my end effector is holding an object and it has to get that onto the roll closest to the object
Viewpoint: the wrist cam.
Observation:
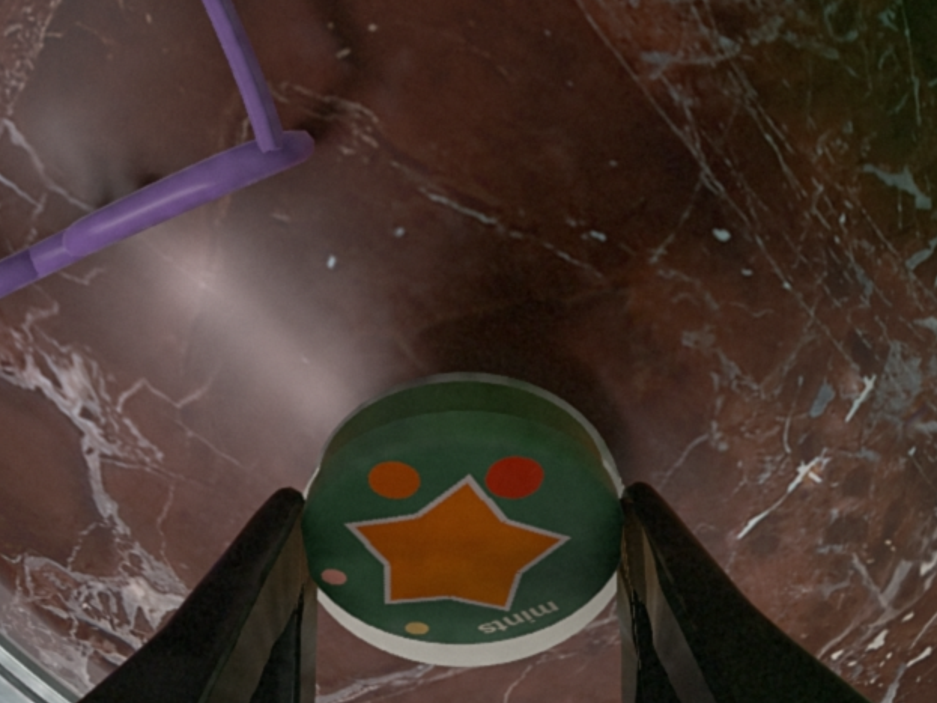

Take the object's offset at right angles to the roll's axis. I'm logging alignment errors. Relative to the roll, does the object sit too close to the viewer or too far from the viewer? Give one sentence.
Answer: It sits too close to the viewer.
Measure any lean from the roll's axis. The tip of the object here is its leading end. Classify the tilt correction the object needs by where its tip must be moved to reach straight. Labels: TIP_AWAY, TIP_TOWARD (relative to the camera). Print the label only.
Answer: TIP_AWAY
